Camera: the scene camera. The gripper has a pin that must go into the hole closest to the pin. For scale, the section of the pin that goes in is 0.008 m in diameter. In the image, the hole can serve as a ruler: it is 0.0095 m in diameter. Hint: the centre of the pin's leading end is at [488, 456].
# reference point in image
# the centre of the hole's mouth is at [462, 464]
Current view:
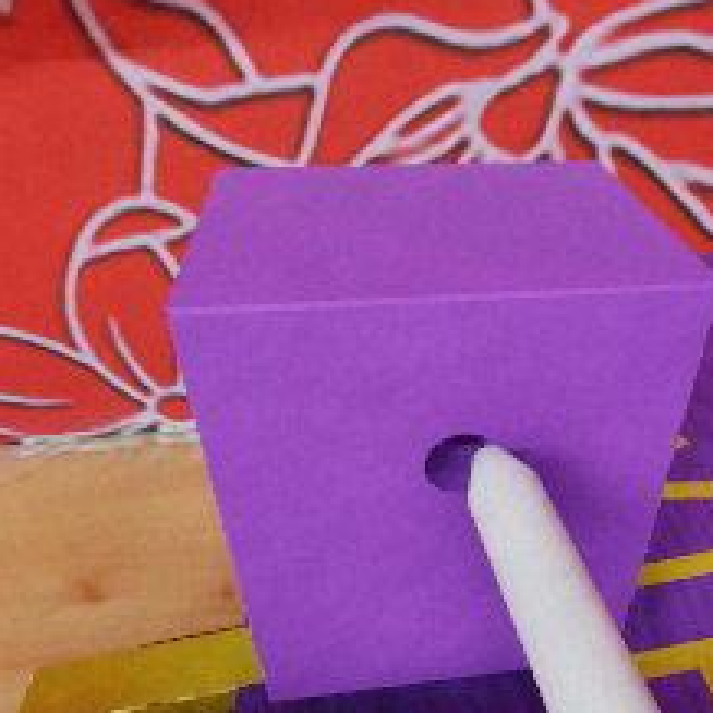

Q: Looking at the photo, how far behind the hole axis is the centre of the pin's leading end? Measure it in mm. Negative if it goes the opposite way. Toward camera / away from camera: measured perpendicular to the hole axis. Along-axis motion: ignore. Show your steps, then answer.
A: Leading end at [488, 456], hole at [462, 464]
Gap along the axis ≈ 5.1 mm
Pushed straight in, it lands at [480, 429]
Its miss has a component of 29.2 px toward the viewer
Scale that way ≈ 6.25 px/mm
Offset = 29.2 / 6.25 = 4.7 mm
=> -4.7

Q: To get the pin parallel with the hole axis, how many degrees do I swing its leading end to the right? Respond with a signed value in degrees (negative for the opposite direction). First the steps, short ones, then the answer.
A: Leading end at [488, 456]
20 mm back along its center line: [552, 599]
If it were straight, that would be at [530, 600]
The difference has a component of 21.9 px to the right
At about 11.09 px/mm, that's 21.9 / 11.09 = 2.0 mm
Its tail end leans asin(2.0 / 20) = 6° that way, so its leading end points to the left
=> 6

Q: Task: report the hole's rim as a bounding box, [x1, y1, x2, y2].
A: [424, 434, 500, 492]

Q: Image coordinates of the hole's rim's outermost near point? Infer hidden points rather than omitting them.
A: [454, 435]

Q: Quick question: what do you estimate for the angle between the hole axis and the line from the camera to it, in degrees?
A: 42°

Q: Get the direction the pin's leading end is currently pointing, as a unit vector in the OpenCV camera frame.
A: [-0.26, -0.61, 0.75]

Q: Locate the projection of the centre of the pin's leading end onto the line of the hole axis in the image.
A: [469, 492]
